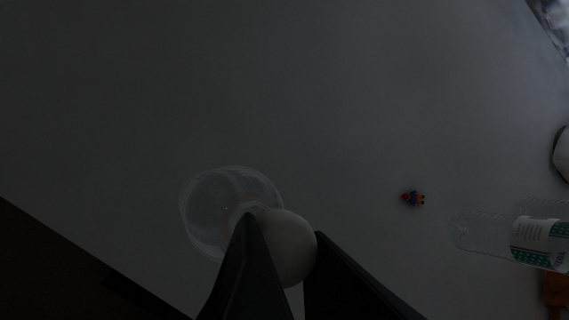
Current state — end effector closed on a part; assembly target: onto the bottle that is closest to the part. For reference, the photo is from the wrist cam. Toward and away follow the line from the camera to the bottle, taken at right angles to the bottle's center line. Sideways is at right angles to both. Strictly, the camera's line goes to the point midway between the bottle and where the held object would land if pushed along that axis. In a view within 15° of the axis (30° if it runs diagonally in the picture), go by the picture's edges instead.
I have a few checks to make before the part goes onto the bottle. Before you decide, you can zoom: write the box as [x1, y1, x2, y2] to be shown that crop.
[200, 190, 330, 320]
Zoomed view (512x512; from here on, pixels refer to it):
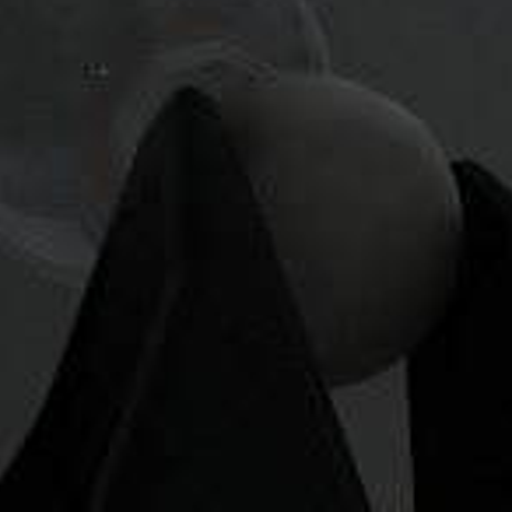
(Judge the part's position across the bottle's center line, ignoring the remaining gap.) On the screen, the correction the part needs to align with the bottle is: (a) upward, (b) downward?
(a) upward
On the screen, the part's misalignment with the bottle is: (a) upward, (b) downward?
(b) downward
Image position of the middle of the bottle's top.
(219, 135)
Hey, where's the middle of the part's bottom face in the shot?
(293, 212)
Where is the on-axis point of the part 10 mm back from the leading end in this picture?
(326, 236)
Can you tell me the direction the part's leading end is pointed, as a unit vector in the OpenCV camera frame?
[-0.34, 0.05, 0.94]
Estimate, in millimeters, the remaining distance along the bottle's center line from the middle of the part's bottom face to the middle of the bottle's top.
33.1 mm
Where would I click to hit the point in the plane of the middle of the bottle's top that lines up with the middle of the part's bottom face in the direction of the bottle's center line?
(205, 158)
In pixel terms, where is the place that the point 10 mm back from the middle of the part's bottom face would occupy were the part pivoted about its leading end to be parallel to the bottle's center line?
(329, 235)
